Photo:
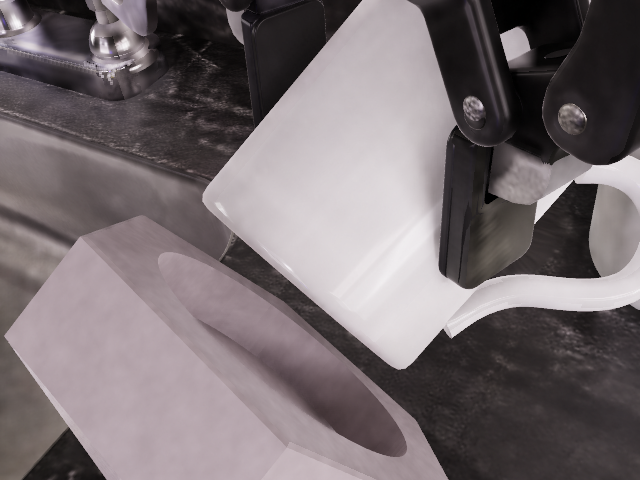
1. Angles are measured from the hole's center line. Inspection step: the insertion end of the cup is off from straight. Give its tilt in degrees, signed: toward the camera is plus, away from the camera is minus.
6°
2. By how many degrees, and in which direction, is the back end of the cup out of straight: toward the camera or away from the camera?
6°, away from the camera
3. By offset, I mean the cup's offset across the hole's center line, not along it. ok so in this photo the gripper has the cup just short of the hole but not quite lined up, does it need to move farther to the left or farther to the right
farther to the right
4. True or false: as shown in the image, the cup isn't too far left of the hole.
False
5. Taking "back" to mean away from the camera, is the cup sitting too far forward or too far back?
too far back
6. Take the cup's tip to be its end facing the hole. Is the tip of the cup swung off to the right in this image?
No.
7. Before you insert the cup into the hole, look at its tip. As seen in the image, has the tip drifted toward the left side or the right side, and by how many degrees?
The left side, 2 degrees
